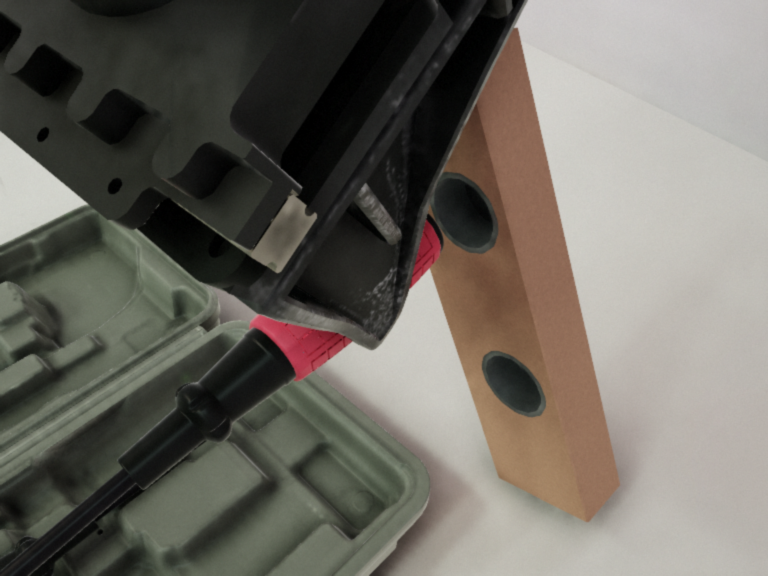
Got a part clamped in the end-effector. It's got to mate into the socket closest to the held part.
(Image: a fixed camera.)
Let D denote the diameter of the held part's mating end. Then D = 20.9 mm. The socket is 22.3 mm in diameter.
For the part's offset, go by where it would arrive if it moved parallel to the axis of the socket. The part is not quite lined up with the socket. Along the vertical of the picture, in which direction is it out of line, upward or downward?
Upward
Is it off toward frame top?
Yes
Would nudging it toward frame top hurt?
Yes
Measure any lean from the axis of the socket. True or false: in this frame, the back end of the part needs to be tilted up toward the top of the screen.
True
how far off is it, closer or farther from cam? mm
farther, 2 mm
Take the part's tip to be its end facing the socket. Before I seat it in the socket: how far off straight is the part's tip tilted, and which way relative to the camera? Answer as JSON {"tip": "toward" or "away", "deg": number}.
{"tip": "toward", "deg": 4}
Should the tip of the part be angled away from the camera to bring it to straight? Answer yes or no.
yes
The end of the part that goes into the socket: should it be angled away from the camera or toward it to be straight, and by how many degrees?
Away from the camera, 4°
